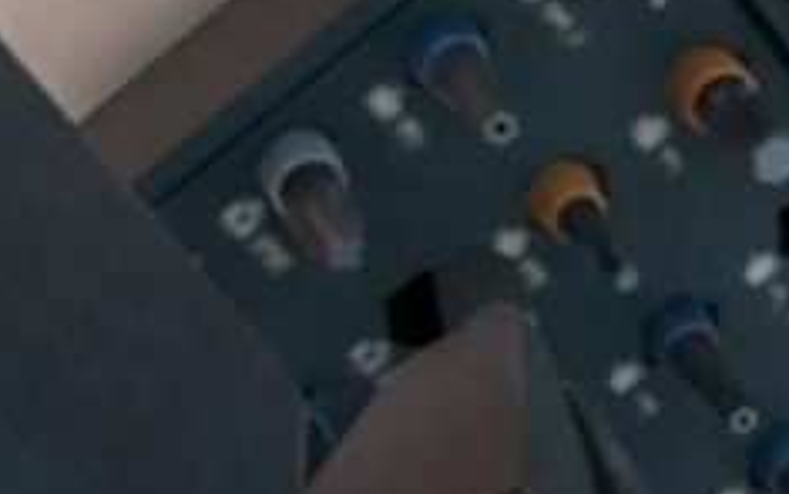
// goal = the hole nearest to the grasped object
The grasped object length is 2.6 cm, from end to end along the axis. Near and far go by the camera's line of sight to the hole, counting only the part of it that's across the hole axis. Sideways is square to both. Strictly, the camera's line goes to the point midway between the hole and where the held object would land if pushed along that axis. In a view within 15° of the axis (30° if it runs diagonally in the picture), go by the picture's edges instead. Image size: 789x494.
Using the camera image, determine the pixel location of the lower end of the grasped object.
[473, 278]

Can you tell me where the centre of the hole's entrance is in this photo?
[428, 310]

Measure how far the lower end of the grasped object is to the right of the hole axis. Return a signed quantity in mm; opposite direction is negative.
4.5

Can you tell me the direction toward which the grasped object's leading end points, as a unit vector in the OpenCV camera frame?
[-0.15, -0.42, 0.89]

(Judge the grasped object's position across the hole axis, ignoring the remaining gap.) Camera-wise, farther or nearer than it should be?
Nearer

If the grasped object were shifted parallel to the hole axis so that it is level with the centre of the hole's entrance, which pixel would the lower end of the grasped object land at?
[435, 217]
